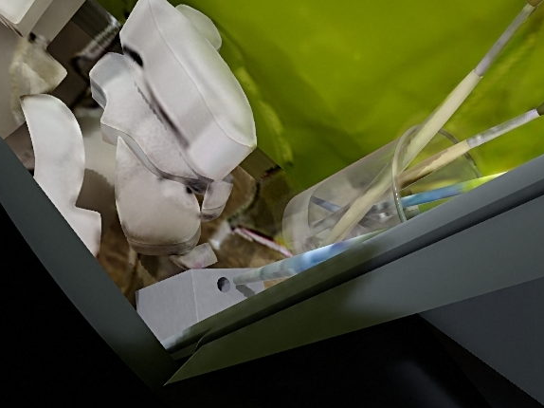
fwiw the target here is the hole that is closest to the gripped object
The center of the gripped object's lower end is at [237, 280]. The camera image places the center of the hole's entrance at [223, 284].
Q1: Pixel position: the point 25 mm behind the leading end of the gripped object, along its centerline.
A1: [261, 274]
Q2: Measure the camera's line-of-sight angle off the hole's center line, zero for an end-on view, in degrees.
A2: 36
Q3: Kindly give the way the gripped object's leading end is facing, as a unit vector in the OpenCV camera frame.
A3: [-0.44, 0.13, 0.89]
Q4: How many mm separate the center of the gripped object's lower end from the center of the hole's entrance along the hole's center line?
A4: 3.4 mm
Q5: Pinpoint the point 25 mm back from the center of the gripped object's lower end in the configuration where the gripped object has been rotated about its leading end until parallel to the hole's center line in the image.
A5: [277, 266]
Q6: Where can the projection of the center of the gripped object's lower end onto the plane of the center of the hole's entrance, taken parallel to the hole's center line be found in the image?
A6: [232, 282]
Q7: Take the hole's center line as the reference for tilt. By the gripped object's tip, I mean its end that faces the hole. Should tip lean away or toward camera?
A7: toward
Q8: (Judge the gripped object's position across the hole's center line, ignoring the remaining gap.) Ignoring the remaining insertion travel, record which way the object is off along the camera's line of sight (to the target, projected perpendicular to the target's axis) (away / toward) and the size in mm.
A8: Away, 4.2 mm
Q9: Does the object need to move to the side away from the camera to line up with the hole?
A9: No
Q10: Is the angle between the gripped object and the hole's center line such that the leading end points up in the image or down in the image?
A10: Up
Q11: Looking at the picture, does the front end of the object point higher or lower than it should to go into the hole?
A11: higher
